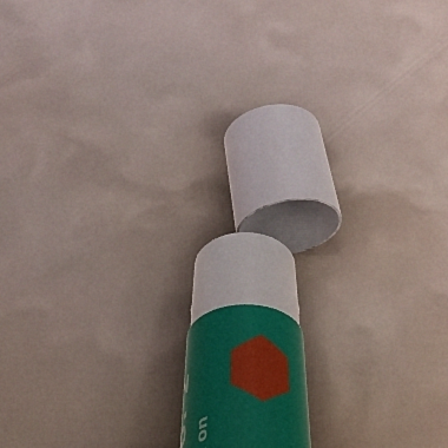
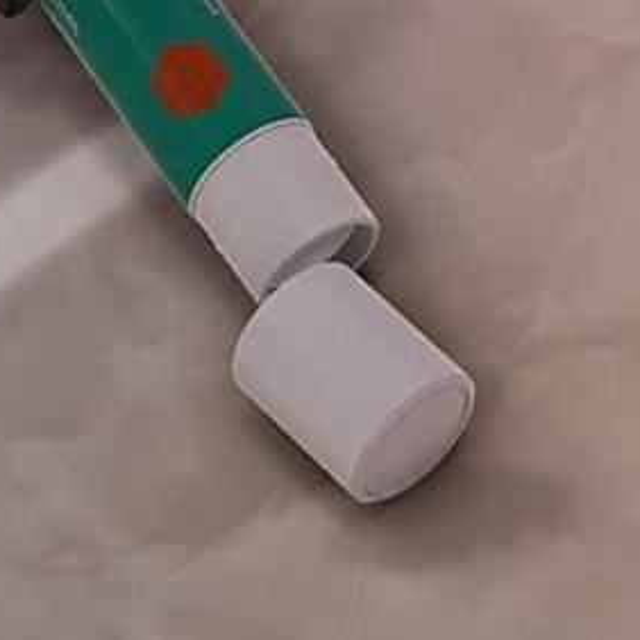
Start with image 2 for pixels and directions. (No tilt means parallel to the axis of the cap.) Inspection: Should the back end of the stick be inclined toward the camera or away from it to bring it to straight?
The back end should be inclined 8° away from the camera.
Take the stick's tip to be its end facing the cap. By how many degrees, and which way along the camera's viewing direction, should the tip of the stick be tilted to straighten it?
8° toward the camera
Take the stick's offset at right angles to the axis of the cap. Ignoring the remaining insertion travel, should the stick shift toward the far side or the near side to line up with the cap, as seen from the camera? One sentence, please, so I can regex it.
It should shift toward the near side.
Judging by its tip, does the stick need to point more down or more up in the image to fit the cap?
up
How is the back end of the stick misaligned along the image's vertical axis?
Tilted up
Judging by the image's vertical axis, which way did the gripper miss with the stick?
Up
